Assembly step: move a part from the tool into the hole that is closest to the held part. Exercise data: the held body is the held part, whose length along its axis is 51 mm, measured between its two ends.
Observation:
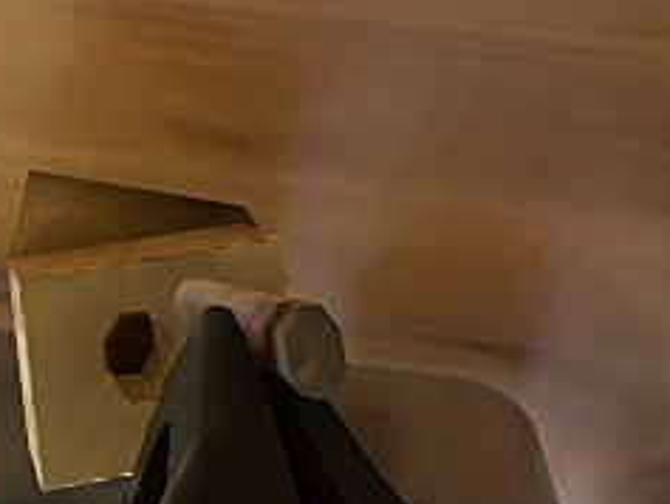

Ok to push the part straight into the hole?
No. Tilt the part's back end 3° left and 4° down in the image, pivoting on its leading end. Shift the part 12.6 mm down in the image. Then guide it straight in.
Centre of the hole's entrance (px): (140, 356)
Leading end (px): (193, 312)
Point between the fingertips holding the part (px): (219, 348)
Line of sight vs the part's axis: 15°
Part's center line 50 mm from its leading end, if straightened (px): (290, 386)
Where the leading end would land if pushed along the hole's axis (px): (150, 278)
